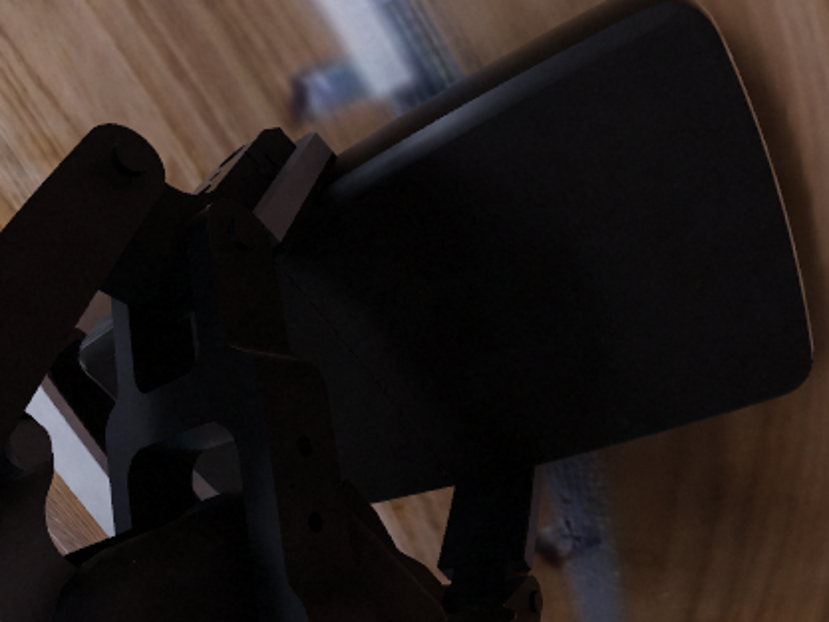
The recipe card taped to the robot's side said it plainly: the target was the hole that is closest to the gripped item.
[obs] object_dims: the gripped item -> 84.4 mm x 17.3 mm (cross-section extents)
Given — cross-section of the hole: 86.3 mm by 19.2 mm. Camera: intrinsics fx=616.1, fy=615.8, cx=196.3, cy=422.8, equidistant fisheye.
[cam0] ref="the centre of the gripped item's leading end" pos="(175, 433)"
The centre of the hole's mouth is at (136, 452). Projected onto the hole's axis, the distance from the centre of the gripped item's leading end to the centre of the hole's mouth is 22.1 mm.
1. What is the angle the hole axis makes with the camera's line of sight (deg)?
38.1°
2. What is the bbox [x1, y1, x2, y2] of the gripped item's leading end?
[74, 333, 260, 523]
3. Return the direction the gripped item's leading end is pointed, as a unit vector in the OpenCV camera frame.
[-0.63, 0.25, 0.73]
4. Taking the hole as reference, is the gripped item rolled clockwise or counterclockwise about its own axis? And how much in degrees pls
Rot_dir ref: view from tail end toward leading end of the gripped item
Counterclockwise, 8.2°
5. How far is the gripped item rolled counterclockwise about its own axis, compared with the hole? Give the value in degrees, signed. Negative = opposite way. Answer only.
+8.2
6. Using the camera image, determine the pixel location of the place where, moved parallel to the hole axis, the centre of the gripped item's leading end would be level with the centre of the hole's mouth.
(132, 437)
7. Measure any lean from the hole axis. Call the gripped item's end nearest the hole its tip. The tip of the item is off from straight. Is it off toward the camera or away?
away
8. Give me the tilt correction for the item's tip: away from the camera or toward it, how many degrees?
Toward the camera, 2.4°
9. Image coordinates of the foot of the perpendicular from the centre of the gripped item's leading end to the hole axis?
(180, 448)
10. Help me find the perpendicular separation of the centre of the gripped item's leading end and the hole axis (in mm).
5.2 mm
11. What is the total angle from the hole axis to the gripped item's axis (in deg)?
10.1°
